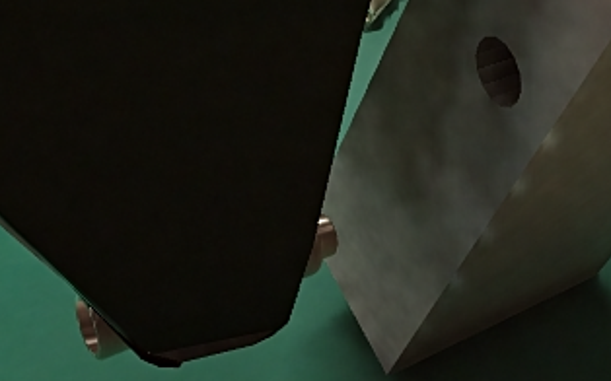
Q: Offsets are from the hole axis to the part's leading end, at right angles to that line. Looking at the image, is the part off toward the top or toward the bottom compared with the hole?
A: It's off toward the bottom of the image.

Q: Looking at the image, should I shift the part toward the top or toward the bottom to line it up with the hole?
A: Shift it toward the top of the image.

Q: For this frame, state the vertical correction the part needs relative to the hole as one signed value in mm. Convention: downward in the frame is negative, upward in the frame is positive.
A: +8 mm

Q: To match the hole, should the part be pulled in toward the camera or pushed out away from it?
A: Pulled in

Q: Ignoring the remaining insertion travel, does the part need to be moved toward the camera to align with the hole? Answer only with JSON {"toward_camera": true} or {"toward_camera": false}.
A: {"toward_camera": true}

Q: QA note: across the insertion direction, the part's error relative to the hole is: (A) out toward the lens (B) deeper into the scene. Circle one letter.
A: B
